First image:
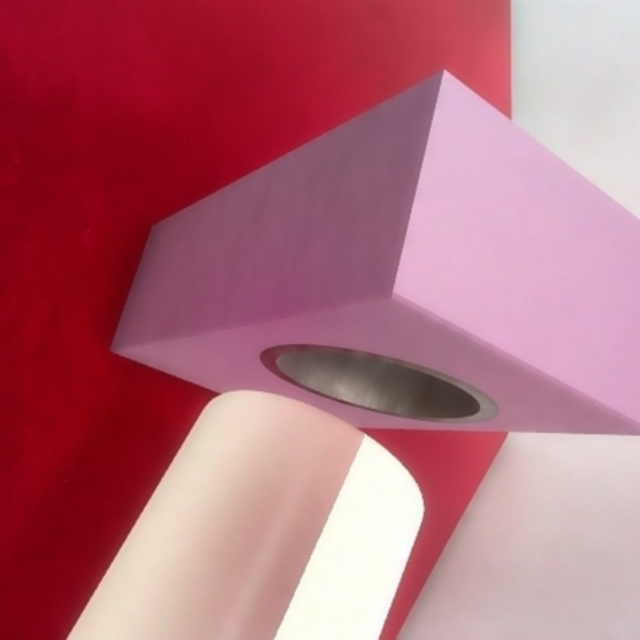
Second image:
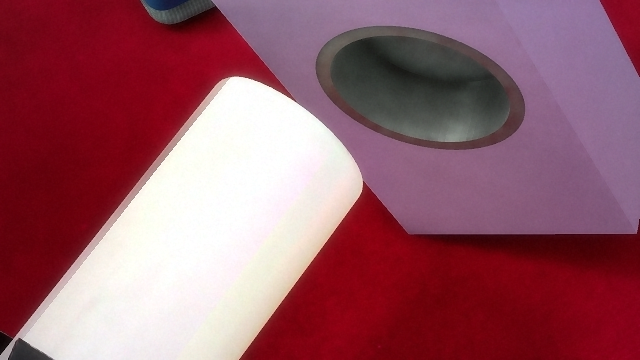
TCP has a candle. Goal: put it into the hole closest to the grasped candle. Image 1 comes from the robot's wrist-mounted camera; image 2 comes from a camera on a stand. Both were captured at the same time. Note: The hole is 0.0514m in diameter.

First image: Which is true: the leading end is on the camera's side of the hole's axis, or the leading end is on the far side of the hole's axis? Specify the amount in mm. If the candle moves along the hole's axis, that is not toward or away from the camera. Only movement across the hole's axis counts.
Camera's side, 28.3 mm
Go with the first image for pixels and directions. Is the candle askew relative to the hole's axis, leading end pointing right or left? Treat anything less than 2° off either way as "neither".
Right
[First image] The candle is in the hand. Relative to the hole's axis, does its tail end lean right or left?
Left
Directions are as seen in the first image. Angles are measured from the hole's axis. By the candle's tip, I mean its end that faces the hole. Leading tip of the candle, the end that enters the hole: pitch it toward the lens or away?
Toward the lens
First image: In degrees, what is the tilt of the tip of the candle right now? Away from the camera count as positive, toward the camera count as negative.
+16°
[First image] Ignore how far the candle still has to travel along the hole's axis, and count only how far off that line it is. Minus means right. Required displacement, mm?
-9.9 mm
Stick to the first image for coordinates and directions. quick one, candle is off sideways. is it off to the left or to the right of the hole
to the left
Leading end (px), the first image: (312, 460)
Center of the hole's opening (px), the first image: (375, 387)
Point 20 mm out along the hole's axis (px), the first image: (357, 466)
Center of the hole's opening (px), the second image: (419, 91)
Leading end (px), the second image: (291, 136)
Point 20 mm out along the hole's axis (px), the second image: (402, 152)
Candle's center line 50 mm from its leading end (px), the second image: (180, 279)
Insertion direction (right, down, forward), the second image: [0.27, -0.85, 0.45]
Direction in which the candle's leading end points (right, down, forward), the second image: [0.56, -0.75, 0.34]
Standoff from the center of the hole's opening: 24.6 mm
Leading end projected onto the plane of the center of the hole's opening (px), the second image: (315, 62)
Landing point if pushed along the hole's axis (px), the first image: (340, 347)
